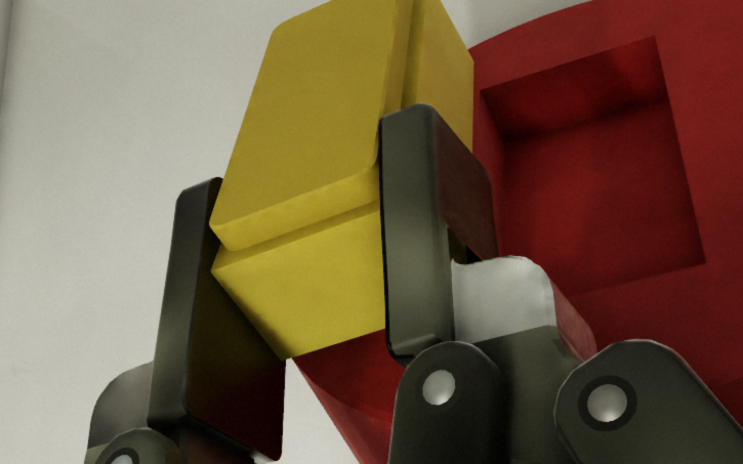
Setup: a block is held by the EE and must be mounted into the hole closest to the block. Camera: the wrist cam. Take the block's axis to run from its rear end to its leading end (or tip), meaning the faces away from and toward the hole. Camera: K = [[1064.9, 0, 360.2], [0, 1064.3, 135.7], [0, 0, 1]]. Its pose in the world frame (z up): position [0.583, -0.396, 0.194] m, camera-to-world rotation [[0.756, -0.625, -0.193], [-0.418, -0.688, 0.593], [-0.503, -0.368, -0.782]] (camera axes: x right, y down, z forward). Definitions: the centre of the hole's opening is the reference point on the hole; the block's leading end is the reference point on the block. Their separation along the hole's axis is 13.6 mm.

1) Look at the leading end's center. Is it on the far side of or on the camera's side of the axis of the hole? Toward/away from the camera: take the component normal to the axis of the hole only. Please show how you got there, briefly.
Leading end at (385, 195), hole at (572, 160)
Gap along the axis ≈ 13.6 mm
Pushed straight in, it lands at (416, 254)
Its miss has a component of 21.3 px towards the camera
Scale that way ≈ 3.29 px/mm
Offset = 21.3 / 3.29 = 6.5 mm
So: Camera's side
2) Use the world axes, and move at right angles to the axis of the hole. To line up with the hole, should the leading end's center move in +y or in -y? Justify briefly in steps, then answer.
Move right ≈ 31.2 mm, along [0.96, -0.14, -0.23]
Move away from the camera ≈ 6.5 mm, along [0.02, 0.89, -0.45]
y: 31.2 × -0.14 + 6.5 × 0.89 = 1.4 mm
So: +y
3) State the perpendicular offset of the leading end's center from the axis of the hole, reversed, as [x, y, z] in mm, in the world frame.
[30.2, 1.5, -10.2]
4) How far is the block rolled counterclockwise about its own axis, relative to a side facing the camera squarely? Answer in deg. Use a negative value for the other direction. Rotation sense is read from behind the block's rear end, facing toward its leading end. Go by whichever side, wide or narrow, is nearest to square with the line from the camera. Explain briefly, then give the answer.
Across its leading end, its midline runs from (303, 225) to (472, 163)
Square to the camera, that would run from (304, 247) to (465, 143)
So it's rolled about 24° clockwise
So: -24
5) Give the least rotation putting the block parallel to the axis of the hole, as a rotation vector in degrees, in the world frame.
[0, 4, -2]
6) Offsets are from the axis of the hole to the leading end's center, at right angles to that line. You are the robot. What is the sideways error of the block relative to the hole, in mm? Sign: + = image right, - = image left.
-31.2 mm
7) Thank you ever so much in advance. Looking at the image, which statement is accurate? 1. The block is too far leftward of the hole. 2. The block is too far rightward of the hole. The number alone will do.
1
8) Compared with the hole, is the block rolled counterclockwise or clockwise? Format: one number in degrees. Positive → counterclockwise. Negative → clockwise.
1
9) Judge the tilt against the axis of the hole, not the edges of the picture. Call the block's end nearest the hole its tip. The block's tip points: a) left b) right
b
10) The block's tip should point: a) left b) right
a
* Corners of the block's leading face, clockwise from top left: (326, 120), (474, 61), (470, 301), (272, 364)
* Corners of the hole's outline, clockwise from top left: (479, 90), (654, 35), (706, 263), (467, 320)
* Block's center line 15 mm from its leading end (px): (341, 127)
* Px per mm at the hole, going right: 5.8
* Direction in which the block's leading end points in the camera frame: [0.47, 0.75, 0.47]
